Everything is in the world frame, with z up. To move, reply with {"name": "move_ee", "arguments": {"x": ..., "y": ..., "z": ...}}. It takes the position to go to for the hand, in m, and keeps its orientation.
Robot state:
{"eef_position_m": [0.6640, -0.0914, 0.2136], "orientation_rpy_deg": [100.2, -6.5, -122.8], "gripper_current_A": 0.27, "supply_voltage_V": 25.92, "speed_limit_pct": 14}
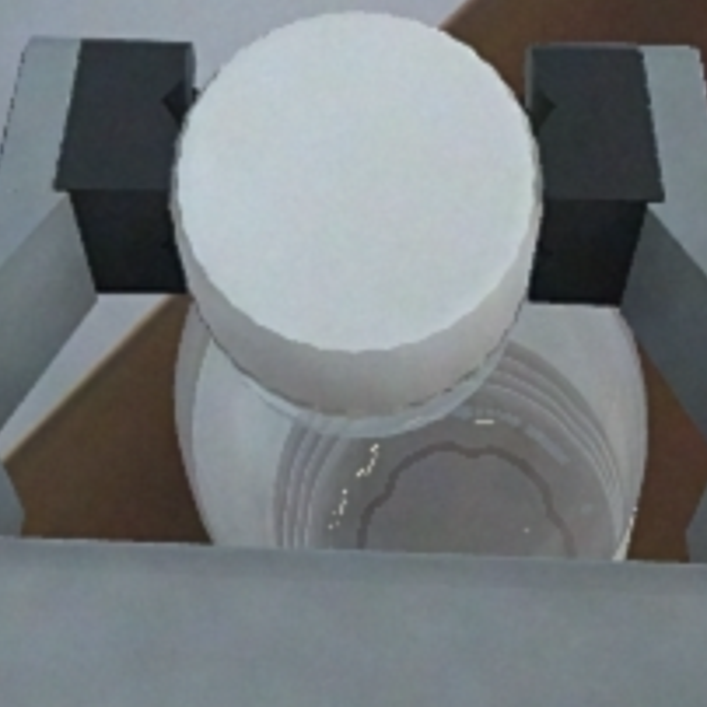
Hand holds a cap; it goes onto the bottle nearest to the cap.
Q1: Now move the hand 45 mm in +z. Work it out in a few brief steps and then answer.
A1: Now at [0.6640, -0.0914, 0.2136]
Move by [0.0000, 0.0000, 0.0450]
x: 0.6640 + 0.0000 = 0.6640
y: -0.0914 + 0.0000 = -0.0914
z: 0.2136 + 0.0450 = 0.2586
Answer: {"name": "move_ee", "arguments": {"x": 0.6640, "y": -0.0914, "z": 0.2586}}
